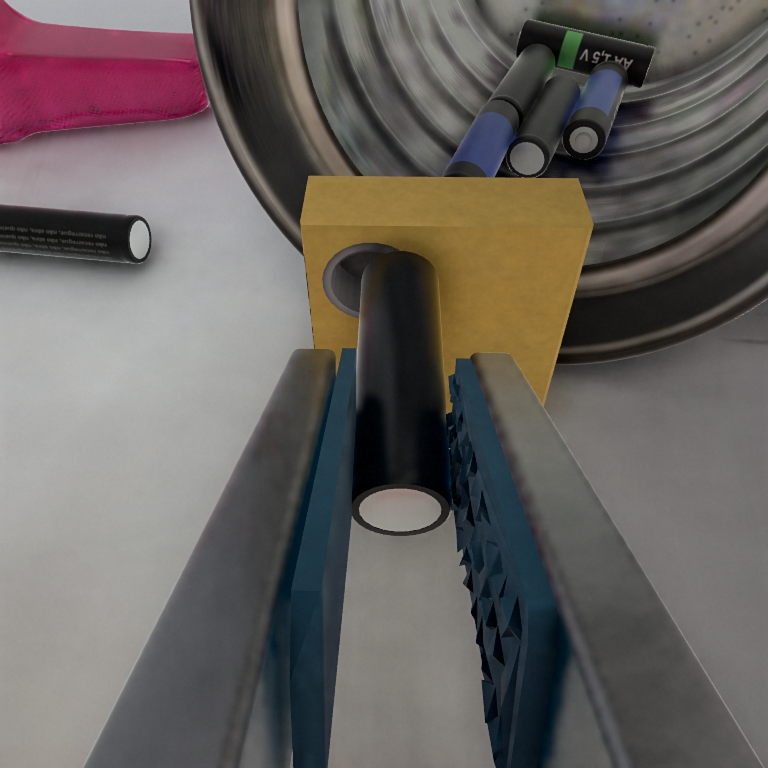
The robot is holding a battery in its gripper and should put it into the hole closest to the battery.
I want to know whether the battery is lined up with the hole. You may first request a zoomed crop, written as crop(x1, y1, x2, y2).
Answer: crop(220, 220, 570, 570)
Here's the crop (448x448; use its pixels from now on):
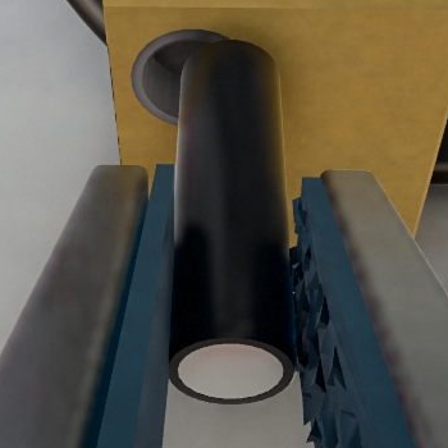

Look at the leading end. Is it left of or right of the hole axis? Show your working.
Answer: Leading end at [230, 71], hole at [194, 81]
Gap along the axis ≈ 1.0 mm
Pushed straight in, it lands at [230, 67]
Its miss has a component of 35.9 px right
Scale that way ≈ 6.78 px/mm
Offset = 35.9 / 6.78 = 5.3 mm
So: right

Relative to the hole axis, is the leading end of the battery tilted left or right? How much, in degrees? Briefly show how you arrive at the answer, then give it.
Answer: Leading end at [230, 71]
50 mm back along its center line: [230, 369]
If it were straight, that would be at [228, 369]
The difference has a component of 1.8 px right
At about 9.45 px/mm, that's 1.8 / 9.45 = 0.2 mm
Its back end leans asin(0.2 / 50) = 0° that way
So: 0°

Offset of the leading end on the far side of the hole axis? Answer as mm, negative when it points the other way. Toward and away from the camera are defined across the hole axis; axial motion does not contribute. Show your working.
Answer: Leading end at [230, 71], hole at [194, 81]
Gap along the axis ≈ 1.0 mm
Pushed straight in, it lands at [230, 67]
Its miss has a component of 15.3 px towards the camera
Scale that way ≈ 5.36 px/mm
Offset = 15.3 / 5.36 = 2.9 mm
So: -2.9

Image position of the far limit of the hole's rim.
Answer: [193, 120]

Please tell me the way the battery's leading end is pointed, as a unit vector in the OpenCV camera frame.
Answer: [0.02, -0.74, 0.67]

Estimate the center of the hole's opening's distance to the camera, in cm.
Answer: 12.7 cm
